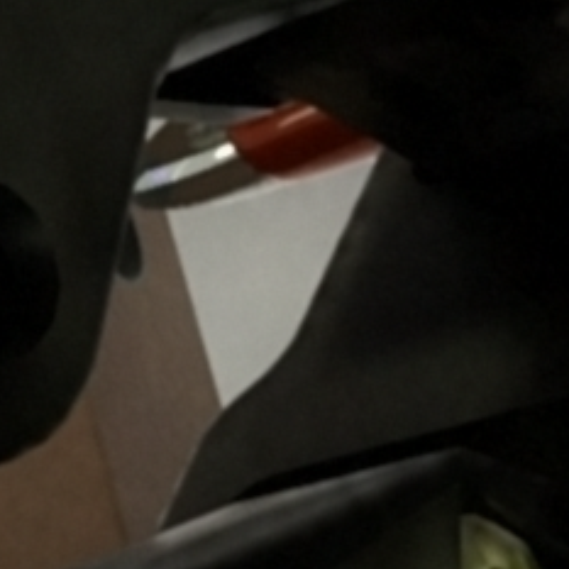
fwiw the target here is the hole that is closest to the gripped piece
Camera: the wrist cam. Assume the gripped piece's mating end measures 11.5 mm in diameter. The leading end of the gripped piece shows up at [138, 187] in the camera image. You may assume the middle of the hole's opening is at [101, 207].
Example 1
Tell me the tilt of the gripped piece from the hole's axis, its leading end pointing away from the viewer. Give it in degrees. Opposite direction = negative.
25.8

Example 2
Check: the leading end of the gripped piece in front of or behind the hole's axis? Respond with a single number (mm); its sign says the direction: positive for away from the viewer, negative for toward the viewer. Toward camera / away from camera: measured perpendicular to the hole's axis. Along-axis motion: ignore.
-1

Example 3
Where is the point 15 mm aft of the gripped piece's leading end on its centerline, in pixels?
[266, 122]

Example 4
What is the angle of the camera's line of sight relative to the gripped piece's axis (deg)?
46.6°

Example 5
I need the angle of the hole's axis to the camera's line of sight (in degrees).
71.5°

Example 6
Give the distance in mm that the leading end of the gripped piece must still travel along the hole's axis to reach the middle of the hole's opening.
4 mm

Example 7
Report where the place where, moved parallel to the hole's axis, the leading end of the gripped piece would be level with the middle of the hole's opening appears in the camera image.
[98, 207]

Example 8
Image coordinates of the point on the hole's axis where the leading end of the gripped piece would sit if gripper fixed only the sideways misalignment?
[141, 187]
